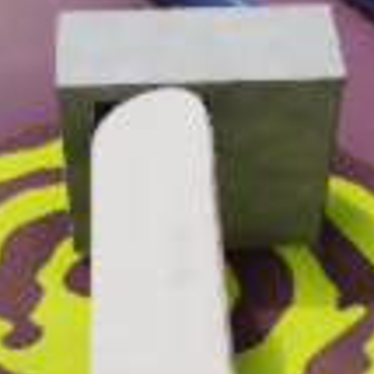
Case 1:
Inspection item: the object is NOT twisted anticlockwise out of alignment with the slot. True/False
False

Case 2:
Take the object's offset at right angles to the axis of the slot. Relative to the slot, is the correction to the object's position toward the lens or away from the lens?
Away from the lens
